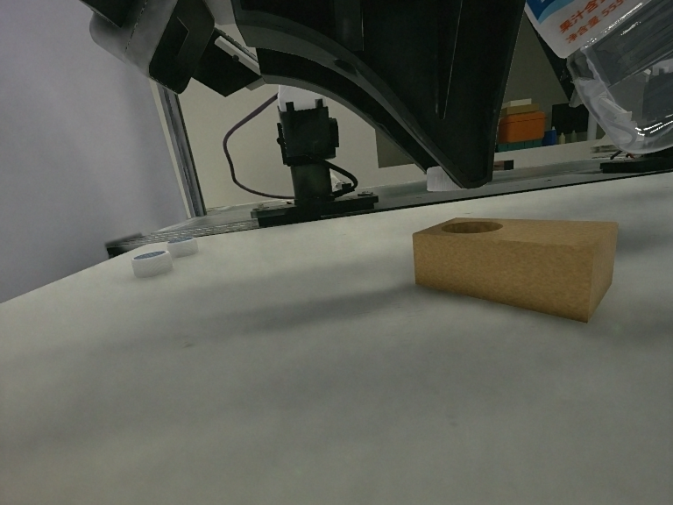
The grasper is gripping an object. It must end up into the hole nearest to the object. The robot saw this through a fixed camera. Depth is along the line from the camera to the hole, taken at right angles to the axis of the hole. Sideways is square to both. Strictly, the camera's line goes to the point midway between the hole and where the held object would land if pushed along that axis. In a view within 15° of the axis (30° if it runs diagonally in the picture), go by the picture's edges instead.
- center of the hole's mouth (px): (470, 227)
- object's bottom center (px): (455, 187)
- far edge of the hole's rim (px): (470, 221)
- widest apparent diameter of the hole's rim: 62 px
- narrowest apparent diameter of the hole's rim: 12 px
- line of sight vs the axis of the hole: 78°
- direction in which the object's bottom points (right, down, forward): [0.13, 0.95, 0.27]
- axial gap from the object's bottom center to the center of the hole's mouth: 20 mm
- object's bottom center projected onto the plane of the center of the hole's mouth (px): (456, 224)

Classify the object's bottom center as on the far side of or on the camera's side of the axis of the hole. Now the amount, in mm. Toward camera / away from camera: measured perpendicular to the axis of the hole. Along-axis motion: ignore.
Hard to tell from this view: somewhere between 2 mm to the camera's side and 9 mm to the far side. A closer look or another angle would help.
